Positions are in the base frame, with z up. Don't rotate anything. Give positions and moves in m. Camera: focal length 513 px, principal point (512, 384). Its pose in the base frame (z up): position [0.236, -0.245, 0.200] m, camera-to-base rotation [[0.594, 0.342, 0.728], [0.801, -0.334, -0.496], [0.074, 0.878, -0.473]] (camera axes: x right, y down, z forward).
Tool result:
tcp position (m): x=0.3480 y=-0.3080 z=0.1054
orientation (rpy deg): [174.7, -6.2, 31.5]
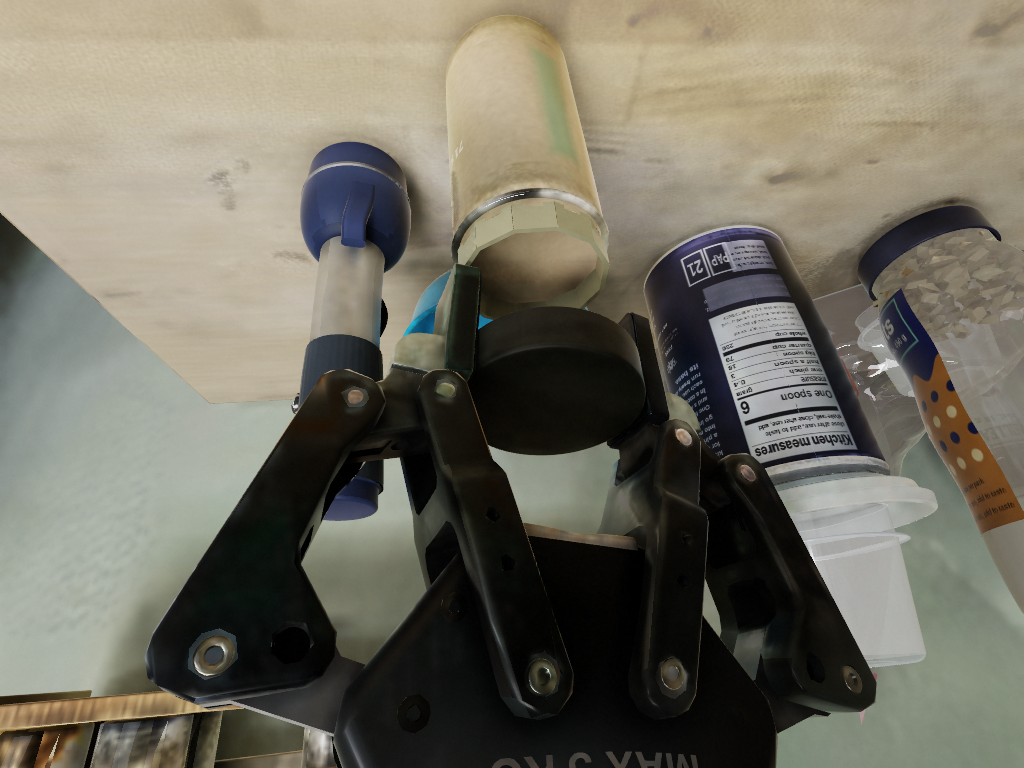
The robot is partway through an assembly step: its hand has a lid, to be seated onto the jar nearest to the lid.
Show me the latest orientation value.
[174.7, -6.2, 31.5]
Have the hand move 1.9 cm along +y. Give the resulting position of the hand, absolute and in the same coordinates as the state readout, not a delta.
x=0.3480 y=-0.2890 z=0.1054
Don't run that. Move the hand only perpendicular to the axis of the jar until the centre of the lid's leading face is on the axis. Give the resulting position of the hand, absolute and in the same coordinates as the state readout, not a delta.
x=0.3433 y=-0.3061 z=0.1054
